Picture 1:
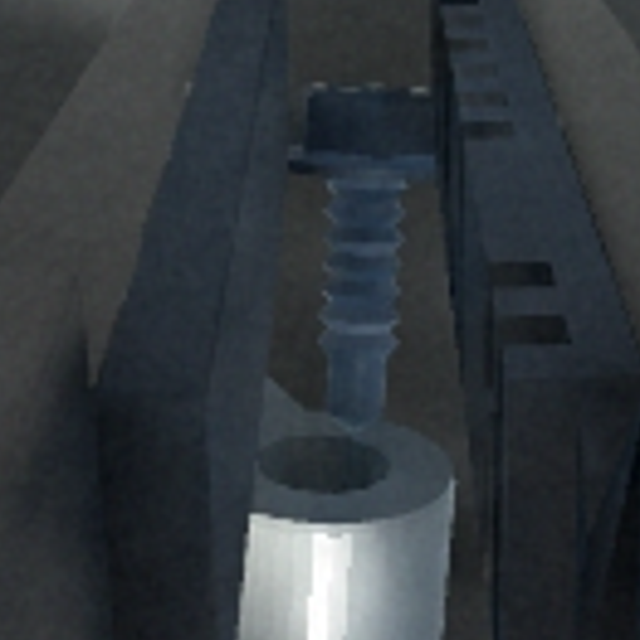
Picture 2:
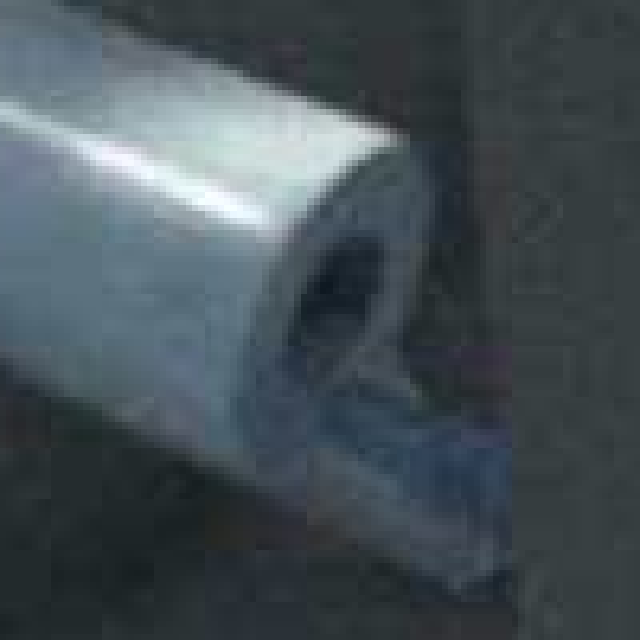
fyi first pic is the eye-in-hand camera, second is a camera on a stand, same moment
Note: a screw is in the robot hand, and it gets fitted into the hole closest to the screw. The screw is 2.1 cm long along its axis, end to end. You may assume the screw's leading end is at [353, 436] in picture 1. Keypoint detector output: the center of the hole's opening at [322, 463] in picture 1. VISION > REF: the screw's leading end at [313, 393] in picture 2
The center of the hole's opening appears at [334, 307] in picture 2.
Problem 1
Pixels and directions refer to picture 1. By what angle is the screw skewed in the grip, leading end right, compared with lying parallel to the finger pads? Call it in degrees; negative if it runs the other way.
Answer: -4
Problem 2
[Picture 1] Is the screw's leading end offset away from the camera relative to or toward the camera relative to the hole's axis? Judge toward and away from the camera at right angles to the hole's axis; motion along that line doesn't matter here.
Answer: Away
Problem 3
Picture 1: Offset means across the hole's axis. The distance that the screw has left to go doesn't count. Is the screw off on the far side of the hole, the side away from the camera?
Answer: Yes
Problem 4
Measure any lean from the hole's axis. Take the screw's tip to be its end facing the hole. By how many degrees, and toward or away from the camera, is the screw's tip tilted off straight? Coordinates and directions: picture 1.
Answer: 9 degrees, toward the camera.
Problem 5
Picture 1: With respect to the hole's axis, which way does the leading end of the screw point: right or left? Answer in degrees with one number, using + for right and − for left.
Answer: 1
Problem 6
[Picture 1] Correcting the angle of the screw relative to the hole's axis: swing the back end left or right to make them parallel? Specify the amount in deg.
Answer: 1 deg right
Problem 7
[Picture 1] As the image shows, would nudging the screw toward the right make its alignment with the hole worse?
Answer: Yes
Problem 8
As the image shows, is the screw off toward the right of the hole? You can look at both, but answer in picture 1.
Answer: Yes
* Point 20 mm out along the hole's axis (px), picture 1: [344, 124]
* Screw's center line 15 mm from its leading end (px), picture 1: [366, 187]
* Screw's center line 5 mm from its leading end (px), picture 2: [415, 451]
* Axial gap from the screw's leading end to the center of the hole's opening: 0.0 mm
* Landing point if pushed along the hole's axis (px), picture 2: [312, 393]
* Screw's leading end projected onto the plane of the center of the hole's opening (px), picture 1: [353, 437]
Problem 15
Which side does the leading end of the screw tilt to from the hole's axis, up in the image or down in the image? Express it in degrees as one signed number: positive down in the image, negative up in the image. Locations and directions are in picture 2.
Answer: -5
